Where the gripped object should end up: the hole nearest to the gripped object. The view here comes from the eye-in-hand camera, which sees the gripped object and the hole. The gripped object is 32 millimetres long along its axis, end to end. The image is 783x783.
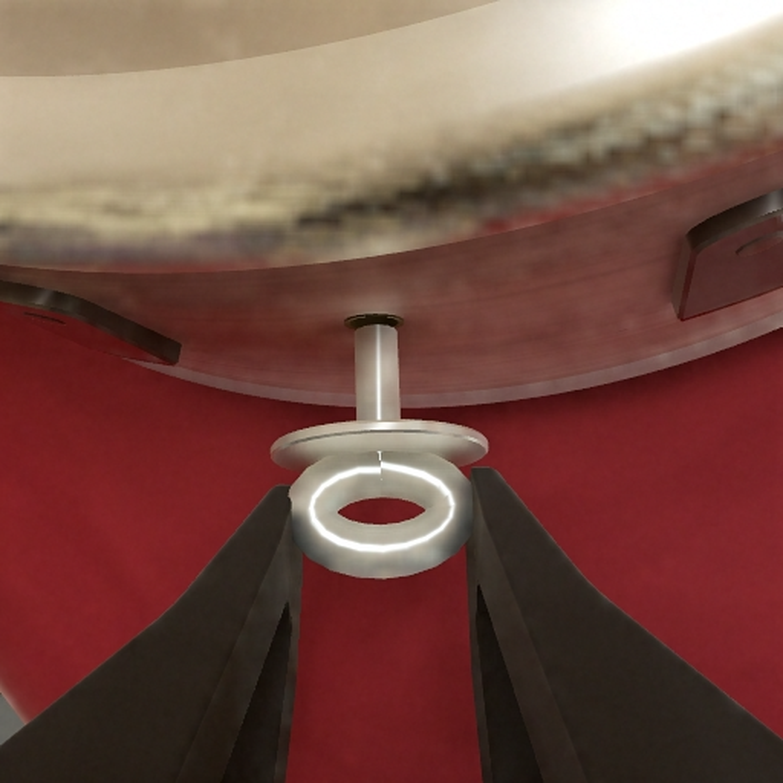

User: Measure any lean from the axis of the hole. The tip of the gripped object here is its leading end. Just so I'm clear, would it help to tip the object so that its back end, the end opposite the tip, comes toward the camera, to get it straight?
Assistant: No
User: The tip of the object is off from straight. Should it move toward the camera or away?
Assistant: toward
